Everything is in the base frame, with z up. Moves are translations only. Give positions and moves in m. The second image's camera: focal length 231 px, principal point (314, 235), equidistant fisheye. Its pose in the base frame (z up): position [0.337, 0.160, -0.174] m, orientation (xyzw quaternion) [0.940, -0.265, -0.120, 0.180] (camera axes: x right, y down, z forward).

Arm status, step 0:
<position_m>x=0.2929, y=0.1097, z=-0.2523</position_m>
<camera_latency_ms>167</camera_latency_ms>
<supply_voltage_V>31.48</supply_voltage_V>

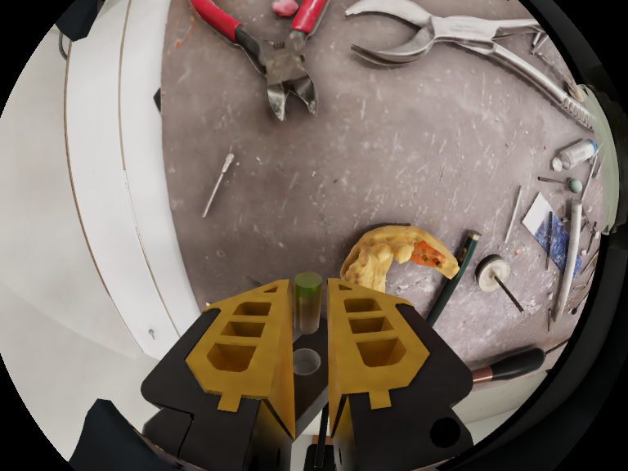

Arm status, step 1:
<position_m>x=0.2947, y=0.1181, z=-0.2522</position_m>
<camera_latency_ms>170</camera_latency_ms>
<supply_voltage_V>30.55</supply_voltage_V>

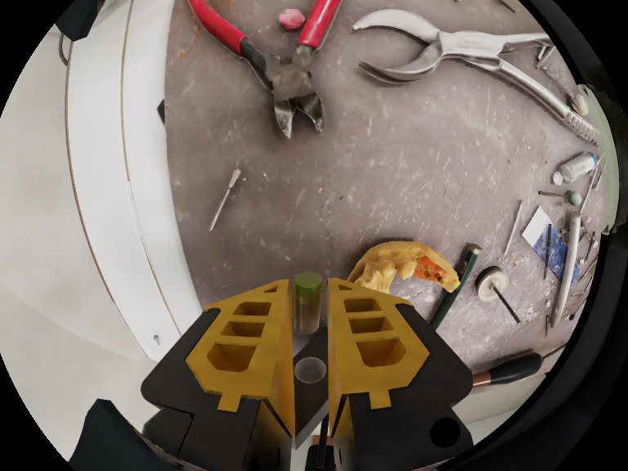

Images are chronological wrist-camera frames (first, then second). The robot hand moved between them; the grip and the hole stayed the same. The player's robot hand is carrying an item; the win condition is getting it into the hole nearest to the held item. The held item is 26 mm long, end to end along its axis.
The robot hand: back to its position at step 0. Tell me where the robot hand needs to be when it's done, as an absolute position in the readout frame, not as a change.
x=0.2929, y=0.1097, z=-0.2523
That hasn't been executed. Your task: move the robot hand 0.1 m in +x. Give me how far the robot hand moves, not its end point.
x=0.1000, y=0.0000, z=0.0000
